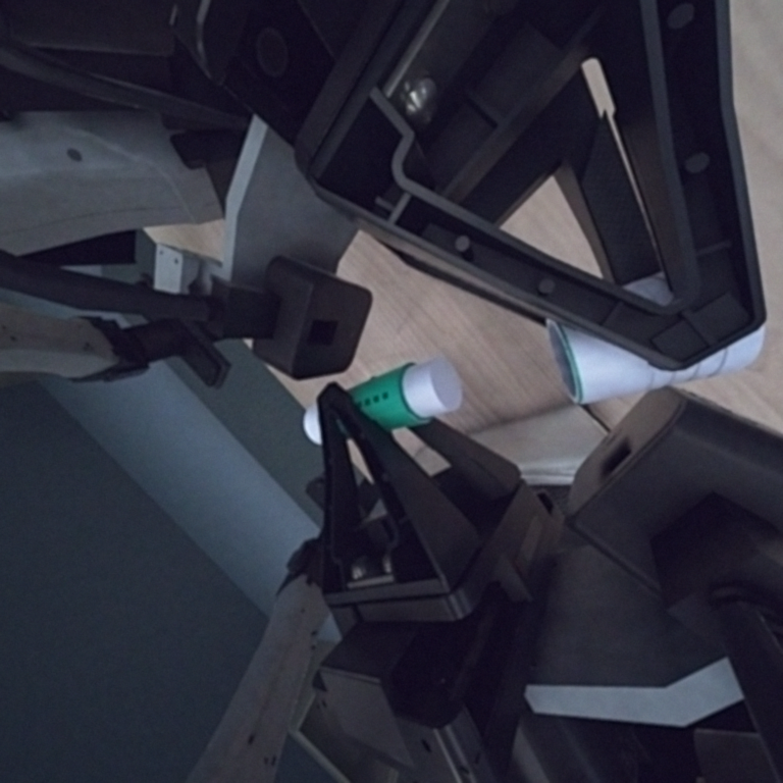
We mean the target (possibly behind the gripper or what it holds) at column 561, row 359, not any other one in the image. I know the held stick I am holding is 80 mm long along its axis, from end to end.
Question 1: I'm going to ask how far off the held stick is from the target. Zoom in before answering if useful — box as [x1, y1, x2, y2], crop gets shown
[290, 170, 620, 500]
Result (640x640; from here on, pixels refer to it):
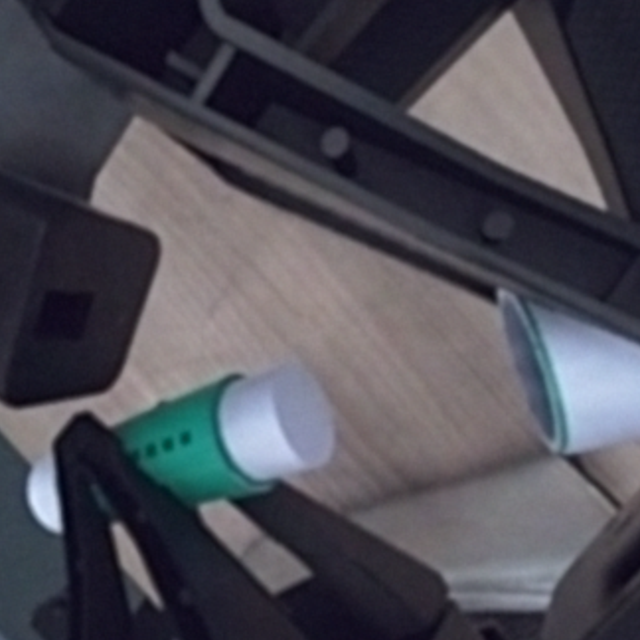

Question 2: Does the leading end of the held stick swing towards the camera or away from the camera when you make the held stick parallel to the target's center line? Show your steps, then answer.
Leading end at (305, 412)
30 mm back along its center line: (188, 451)
If it were straight, that would be at (167, 454)
The difference has a component of 17.0 px away from the camera
At about 2.24 px/mm, that's 17.0 / 2.24 = 7.6 mm
Its tail end leans asin(7.6 / 30) = 15° that way, so its leading end points towards the camera
=> away

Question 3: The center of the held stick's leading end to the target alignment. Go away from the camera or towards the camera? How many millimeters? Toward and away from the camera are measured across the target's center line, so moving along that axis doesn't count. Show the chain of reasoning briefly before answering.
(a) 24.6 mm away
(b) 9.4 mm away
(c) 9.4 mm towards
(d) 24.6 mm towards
Leading end at (305, 412), target at (526, 367)
Gap along the axis ≈ 33.2 mm
Pushed straight in, it lands at (511, 350)
Its miss has a component of 9.7 px away from the camera
Scale that way ≈ 1.03 px/mm
Offset = 9.7 / 1.03 = 9.4 mm
=> c

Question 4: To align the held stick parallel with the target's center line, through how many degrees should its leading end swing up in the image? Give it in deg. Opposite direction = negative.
-1
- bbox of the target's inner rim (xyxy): [501, 292, 555, 442]
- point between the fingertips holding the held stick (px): (117, 424)
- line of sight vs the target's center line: 82°
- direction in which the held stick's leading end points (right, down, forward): [0.72, -0.26, -0.65]
